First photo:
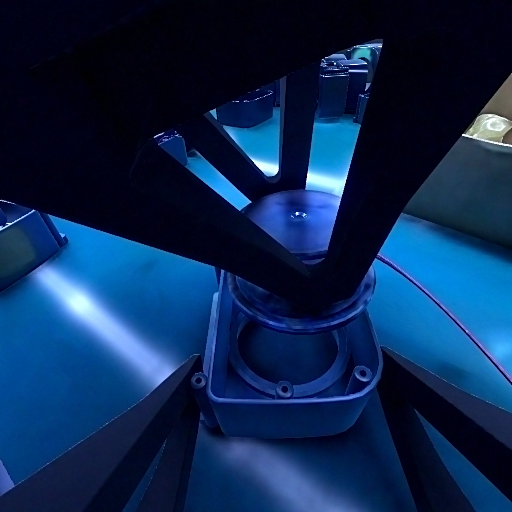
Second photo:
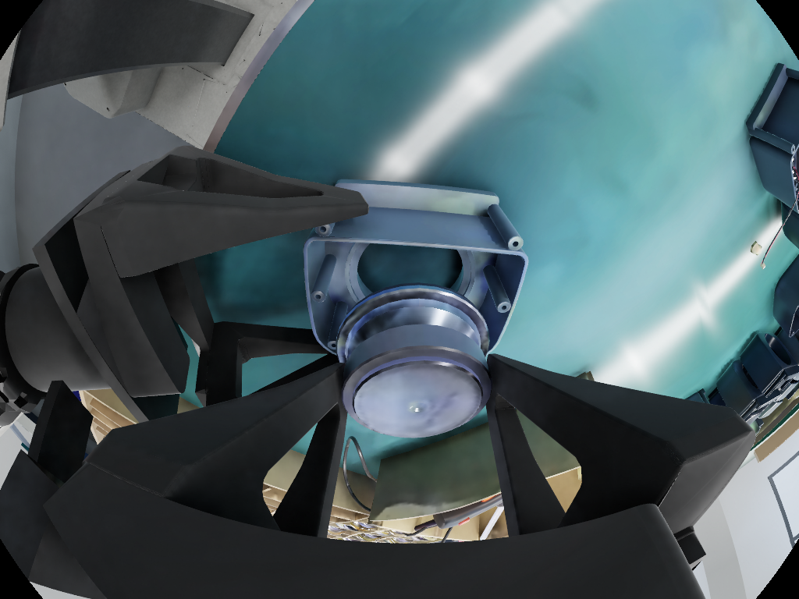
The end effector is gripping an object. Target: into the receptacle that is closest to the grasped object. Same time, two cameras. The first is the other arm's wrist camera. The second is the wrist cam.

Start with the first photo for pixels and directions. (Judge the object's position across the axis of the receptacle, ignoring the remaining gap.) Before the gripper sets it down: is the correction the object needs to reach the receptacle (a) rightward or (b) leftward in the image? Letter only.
b

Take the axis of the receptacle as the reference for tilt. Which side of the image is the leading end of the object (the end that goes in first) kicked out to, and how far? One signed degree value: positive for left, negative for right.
-3°

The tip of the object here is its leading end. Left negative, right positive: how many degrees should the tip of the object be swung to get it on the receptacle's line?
-3°
